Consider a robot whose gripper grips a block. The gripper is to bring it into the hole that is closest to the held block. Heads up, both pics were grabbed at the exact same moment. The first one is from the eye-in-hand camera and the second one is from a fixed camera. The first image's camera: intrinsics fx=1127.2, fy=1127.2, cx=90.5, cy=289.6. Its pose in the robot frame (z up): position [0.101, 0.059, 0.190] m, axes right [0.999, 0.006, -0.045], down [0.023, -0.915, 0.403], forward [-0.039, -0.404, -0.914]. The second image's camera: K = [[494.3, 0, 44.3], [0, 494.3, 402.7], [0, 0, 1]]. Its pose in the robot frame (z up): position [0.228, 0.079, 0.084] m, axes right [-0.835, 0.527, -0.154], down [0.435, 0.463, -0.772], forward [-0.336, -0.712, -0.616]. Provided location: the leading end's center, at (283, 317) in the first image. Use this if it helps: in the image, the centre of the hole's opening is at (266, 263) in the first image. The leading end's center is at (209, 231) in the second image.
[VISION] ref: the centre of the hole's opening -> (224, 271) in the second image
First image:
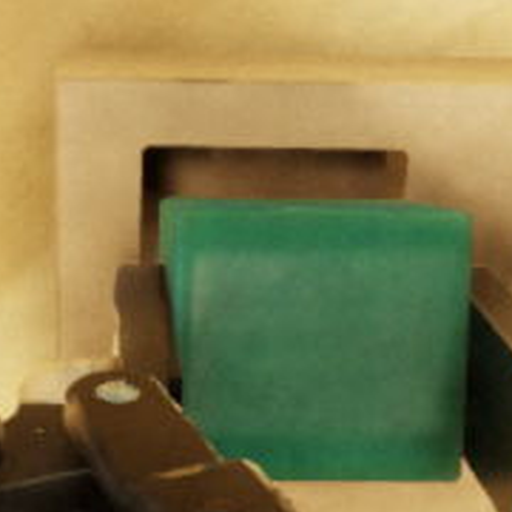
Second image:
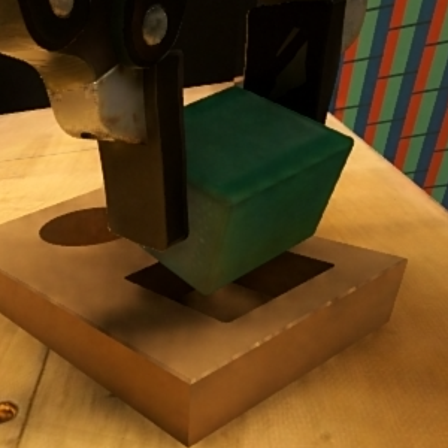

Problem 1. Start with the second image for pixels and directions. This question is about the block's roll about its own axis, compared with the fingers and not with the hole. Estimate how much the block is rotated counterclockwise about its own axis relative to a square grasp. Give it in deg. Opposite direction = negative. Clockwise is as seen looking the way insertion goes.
-1
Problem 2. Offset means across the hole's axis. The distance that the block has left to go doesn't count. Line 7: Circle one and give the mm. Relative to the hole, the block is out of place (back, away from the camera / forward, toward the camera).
Back, away from the camera, 1.6 mm
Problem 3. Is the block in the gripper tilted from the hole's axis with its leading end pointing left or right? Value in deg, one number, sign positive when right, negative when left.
-10
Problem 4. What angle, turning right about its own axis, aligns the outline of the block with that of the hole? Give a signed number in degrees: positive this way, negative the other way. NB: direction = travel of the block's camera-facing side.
0
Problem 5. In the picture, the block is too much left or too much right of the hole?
Too much left
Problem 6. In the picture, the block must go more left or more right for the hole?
More right
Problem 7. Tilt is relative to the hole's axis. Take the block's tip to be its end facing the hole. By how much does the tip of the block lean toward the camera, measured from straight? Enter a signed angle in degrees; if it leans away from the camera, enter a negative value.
-14°
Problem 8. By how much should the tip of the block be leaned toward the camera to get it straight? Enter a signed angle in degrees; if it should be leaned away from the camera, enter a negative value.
14°
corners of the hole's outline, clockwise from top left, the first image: (141, 145), (410, 149), (382, 373), (136, 366)
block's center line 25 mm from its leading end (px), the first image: (320, 345)
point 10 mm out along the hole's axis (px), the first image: (273, 288)
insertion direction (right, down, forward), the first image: [0.04, -0.40, 0.91]
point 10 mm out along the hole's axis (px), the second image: (226, 237)
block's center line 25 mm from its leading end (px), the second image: (233, 139)
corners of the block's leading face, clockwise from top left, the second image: (109, 226), (213, 176), (314, 237), (204, 300)
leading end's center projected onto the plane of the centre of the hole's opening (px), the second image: (207, 269)
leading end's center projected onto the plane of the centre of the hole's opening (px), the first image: (276, 289)
